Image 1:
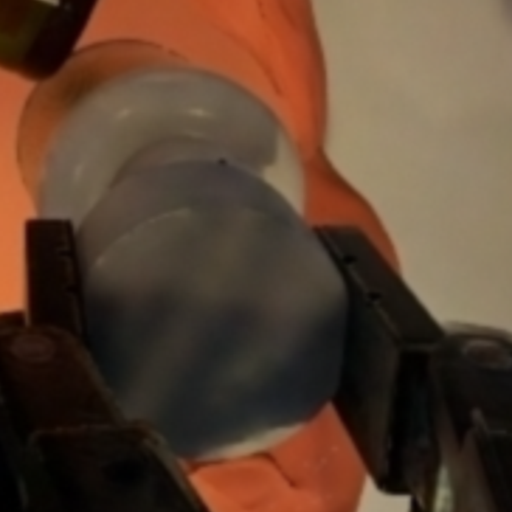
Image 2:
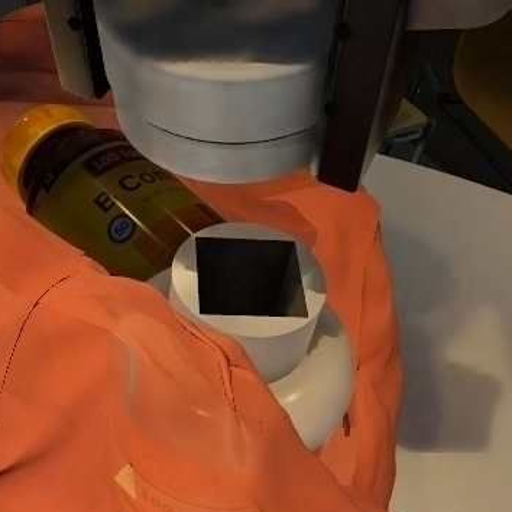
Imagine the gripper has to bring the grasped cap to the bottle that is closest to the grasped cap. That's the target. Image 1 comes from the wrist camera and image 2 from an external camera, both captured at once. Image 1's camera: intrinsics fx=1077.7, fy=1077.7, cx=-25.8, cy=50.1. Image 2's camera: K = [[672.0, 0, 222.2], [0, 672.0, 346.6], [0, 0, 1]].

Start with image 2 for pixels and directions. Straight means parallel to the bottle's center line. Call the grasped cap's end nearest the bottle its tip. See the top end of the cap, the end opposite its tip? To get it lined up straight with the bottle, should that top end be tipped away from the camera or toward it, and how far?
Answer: Away from the camera, 8 degrees.
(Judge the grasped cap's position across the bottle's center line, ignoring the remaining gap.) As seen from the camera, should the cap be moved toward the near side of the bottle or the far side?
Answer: near
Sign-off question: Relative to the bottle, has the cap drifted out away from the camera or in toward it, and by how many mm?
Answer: Out away from the camera, 5.7 mm
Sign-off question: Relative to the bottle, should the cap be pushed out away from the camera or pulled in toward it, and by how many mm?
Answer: In toward the camera, 5.7 mm
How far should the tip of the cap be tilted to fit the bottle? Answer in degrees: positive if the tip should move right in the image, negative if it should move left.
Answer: -6°
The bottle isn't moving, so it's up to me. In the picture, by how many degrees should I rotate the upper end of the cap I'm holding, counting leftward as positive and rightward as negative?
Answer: -6°
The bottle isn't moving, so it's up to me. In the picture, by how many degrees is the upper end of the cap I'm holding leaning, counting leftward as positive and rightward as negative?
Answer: 6°
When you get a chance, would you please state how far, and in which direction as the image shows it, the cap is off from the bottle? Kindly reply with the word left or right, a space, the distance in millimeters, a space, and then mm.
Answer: left 8.9 mm
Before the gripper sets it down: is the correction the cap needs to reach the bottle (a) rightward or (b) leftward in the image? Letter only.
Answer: a
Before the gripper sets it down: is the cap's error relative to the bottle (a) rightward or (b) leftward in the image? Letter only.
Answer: b
